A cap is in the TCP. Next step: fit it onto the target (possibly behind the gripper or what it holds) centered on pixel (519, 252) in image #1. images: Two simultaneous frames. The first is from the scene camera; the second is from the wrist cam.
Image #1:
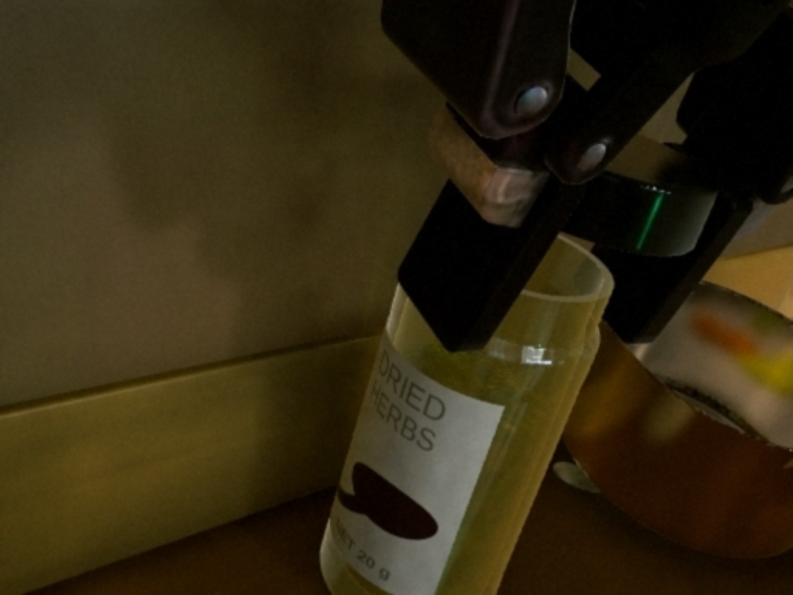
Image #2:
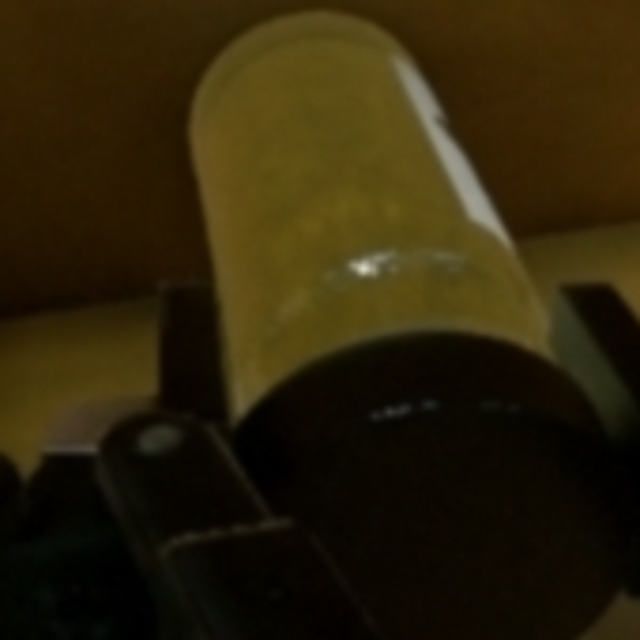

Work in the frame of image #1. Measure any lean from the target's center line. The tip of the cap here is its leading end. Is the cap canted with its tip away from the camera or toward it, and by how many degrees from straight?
Tip toward the camera, 1.7°
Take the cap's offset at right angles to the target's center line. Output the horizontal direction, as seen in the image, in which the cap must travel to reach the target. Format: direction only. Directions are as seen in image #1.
left
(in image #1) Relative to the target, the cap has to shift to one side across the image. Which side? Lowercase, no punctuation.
left
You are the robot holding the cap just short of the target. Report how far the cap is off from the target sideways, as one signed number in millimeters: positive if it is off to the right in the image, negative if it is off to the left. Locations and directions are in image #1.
+7.7 mm
